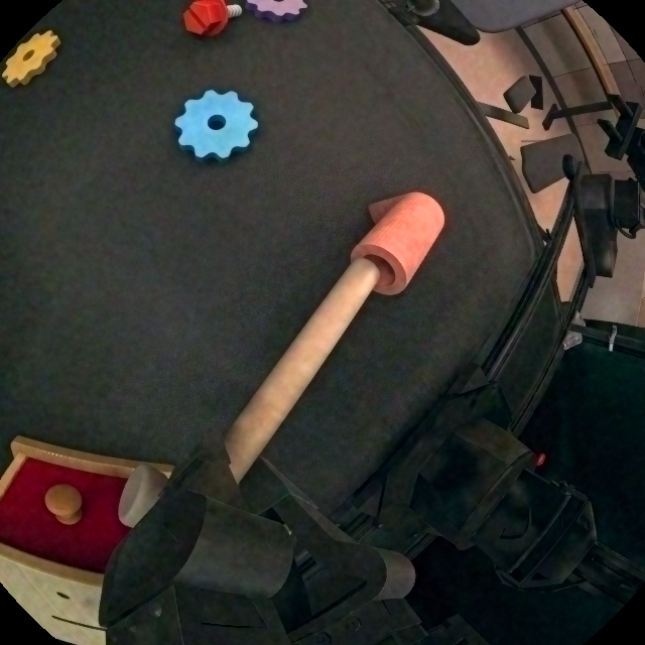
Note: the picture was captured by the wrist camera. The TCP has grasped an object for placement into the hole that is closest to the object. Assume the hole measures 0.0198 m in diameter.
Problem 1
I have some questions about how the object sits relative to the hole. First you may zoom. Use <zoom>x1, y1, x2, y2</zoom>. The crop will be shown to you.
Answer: <zoom>270, 230, 430, 390</zoom>
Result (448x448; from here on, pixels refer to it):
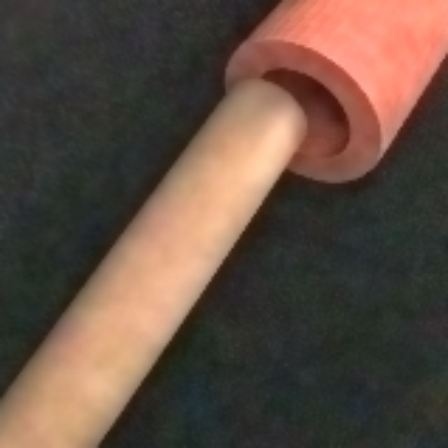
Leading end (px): (272,104)
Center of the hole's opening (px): (300,114)
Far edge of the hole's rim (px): (278,140)
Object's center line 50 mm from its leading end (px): (117,332)
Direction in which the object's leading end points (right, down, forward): [0.54, -0.77, 0.34]
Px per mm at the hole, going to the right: 5.7

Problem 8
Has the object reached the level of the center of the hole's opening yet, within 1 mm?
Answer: Yes
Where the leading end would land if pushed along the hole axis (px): (274,102)

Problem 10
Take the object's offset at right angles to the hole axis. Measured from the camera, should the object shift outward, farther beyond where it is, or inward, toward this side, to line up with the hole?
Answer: Inward

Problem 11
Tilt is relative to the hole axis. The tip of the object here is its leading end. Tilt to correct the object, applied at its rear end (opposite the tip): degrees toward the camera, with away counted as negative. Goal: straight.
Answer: 6°

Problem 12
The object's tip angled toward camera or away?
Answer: toward

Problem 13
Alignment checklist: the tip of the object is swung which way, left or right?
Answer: left

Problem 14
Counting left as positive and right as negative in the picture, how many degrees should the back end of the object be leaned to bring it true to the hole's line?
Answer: 4°
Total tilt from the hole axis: 7°
